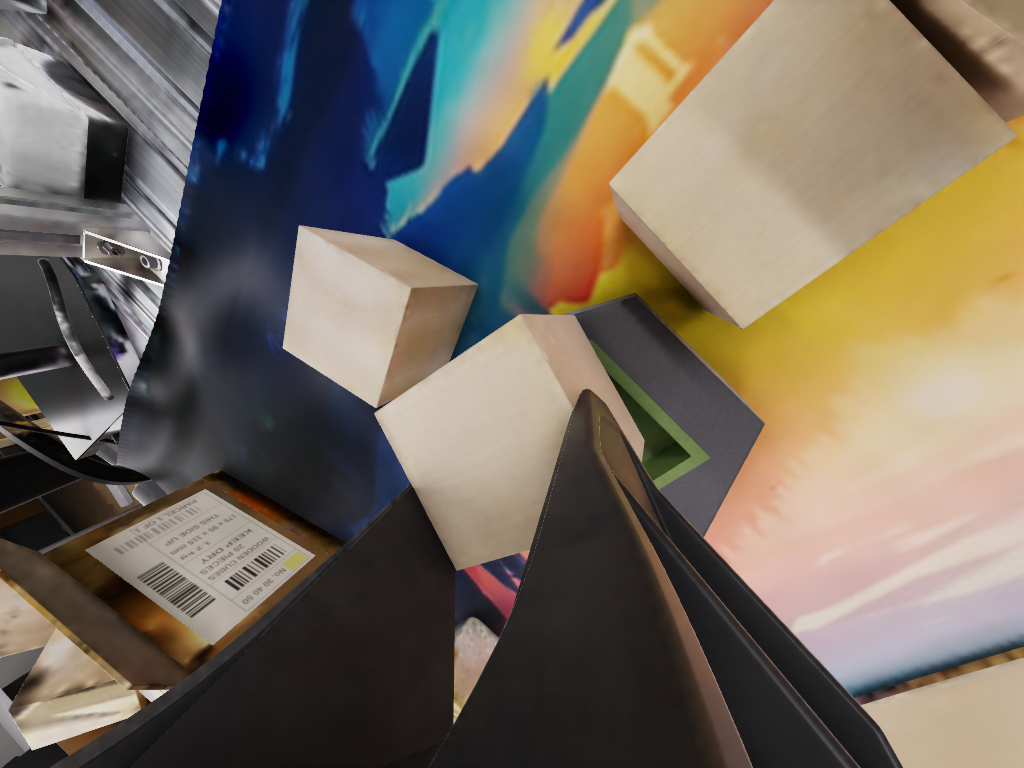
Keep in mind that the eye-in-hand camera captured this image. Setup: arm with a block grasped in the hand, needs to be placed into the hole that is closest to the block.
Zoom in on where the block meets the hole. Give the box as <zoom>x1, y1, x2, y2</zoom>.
<zoom>280, 220, 720, 660</zoom>
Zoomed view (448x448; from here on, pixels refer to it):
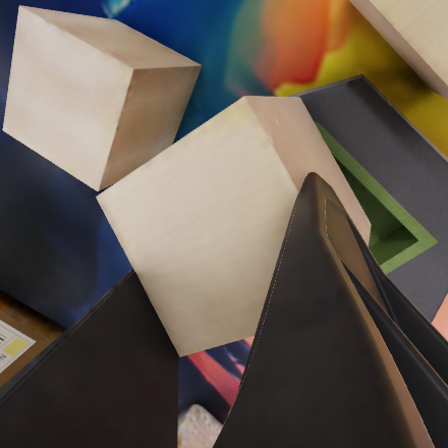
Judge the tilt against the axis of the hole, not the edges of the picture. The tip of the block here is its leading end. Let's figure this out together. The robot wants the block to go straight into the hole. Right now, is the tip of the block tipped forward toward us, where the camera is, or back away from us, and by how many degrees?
Back away from us, 4 degrees.
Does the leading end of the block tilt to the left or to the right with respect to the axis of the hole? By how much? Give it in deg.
right, 6 deg
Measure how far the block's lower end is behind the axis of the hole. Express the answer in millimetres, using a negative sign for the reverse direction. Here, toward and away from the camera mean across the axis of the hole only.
-11.1
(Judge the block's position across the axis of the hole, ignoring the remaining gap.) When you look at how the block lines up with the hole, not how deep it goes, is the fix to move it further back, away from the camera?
Yes
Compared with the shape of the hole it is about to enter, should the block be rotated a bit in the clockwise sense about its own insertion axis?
No
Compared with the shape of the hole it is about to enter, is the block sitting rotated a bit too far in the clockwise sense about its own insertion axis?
Yes
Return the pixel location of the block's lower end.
[271, 192]
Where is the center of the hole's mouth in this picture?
[311, 231]
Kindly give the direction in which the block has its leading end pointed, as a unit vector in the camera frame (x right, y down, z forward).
[0.40, -0.18, 0.90]
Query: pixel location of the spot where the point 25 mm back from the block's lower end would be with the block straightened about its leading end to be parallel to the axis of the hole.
[254, 216]
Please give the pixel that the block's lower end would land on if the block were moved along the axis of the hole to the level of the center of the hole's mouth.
[274, 188]
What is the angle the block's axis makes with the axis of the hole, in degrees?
7 deg
